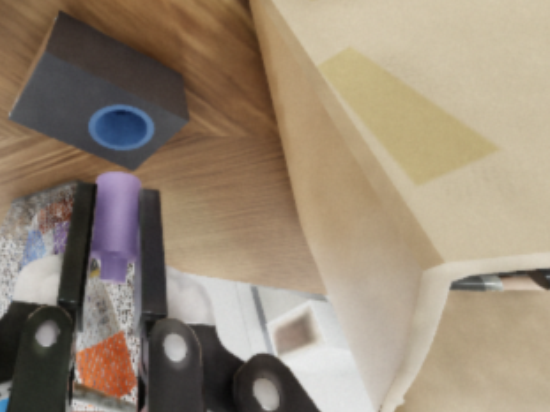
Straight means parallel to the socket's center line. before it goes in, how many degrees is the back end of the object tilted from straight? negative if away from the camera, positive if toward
-11°
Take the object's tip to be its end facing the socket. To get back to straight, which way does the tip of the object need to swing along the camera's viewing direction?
Away from the camera
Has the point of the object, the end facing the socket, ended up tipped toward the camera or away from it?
Toward the camera
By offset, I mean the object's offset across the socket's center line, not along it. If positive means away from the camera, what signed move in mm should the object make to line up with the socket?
-2.0 mm
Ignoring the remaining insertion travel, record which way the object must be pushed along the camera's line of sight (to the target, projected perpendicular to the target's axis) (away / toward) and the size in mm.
Toward, 2.0 mm
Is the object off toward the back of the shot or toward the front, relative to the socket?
Toward the back
